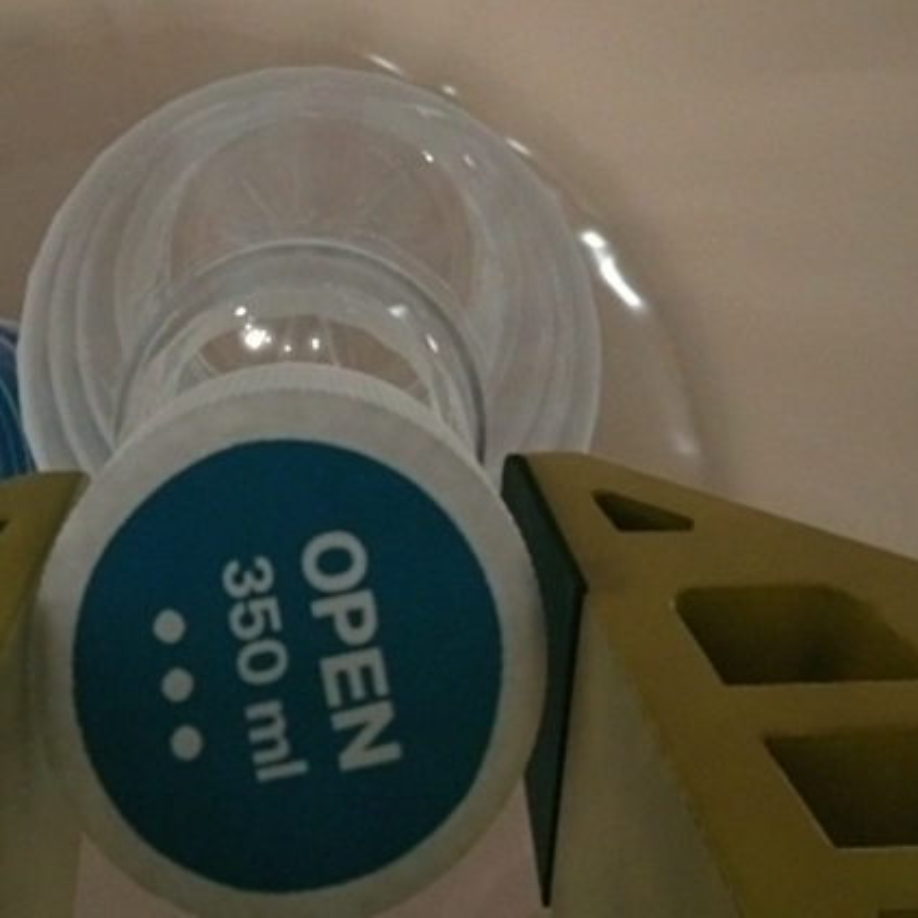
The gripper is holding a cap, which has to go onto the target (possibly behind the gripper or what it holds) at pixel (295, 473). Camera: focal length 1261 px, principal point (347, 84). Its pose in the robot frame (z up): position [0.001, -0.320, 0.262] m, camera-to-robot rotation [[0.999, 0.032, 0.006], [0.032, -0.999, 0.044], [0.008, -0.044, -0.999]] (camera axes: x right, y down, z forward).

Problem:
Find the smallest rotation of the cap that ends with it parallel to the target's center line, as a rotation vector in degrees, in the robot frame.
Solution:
[5, -1, 0]

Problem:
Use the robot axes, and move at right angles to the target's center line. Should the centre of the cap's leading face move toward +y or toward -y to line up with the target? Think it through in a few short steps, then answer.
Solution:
Move to the right ≈ -0.7 mm, along [1.00, -0.08, 0.00]
Move further from the camera ≈ -7.0 mm, along [-0.08, -1.00, 0.00]
y: -0.7 × -0.08 + -7.0 × -1.0 = 7.1 mm
Answer: +y

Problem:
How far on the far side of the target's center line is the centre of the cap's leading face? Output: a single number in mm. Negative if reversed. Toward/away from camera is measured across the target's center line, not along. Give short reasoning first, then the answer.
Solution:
Leading end at (293, 590), target at (295, 473)
Gap along the axis ≈ 3.2 mm
Pushed straight on, it lands at (294, 574)
Its miss has a component of 100.2 px further from the camera
Scale that way ≈ 14.35 px/mm
Offset = 100.2 / 14.35 = 7.0 mm
Answer: 7.0

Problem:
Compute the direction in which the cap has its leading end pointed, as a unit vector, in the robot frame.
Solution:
[-0.02, -0.09, -1.00]

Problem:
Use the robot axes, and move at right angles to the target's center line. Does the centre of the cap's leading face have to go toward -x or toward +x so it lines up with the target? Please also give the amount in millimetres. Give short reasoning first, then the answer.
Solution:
Move to the right ≈ -0.7 mm, along [1.00, -0.08, 0.00]
Move further from the camera ≈ -7.0 mm, along [-0.08, -1.00, 0.00]
x: -0.7 × 1.0 + -7.0 × -0.08 = -0.1 mm
Answer: 0.1 mm -x

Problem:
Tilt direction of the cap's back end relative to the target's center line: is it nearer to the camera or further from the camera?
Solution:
nearer

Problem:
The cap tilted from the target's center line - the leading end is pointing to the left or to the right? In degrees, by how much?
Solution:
1° left

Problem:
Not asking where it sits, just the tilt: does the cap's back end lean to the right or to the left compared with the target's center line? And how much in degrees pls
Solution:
1° right
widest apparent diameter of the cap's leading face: 467 px
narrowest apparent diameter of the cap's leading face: 445 px
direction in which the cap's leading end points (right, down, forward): [-0.03, 0.13, 0.99]
